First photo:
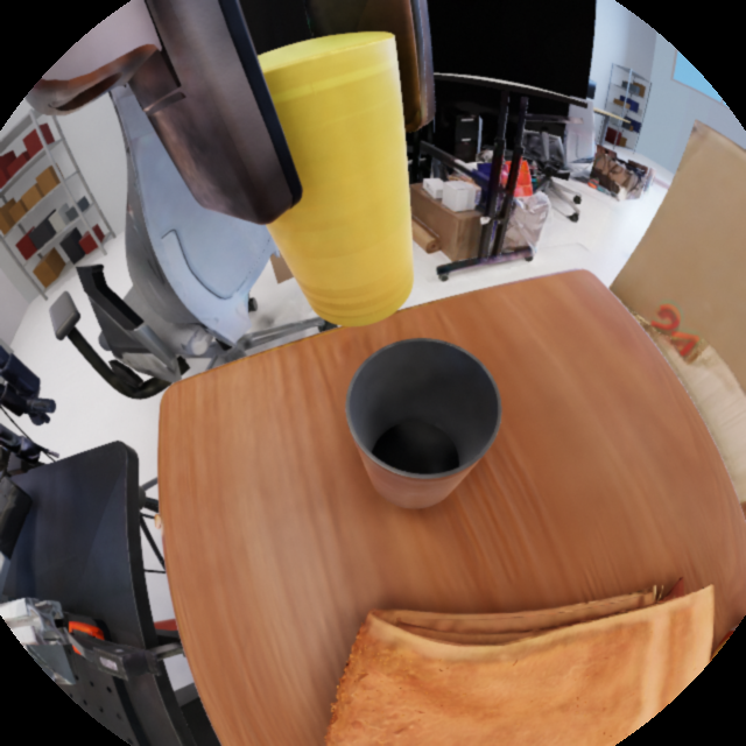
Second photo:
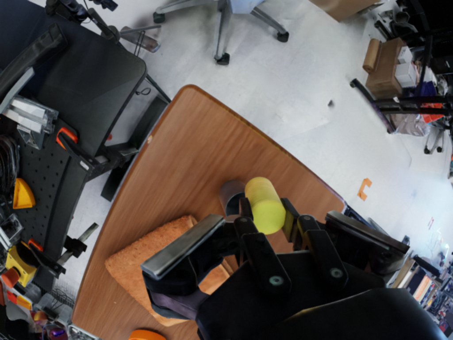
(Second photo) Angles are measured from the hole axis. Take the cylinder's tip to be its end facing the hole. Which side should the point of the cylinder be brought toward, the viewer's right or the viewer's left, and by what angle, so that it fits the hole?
The viewer's left, 11°

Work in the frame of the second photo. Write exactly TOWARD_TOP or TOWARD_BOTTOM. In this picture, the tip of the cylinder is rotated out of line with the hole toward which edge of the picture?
TOWARD_TOP

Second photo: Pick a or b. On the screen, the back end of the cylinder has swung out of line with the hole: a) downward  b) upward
a

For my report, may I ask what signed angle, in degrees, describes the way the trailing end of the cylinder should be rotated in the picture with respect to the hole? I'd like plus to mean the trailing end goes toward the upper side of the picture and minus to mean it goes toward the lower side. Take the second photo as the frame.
+5°

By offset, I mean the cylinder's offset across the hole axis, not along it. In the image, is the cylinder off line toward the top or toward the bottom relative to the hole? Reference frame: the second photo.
Toward the top

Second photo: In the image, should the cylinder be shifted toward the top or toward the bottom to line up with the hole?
Toward the bottom

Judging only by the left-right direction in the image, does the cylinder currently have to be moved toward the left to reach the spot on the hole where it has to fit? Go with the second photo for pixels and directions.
Yes

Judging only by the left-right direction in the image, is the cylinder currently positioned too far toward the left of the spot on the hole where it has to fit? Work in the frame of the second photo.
No

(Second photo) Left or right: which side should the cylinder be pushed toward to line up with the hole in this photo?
left
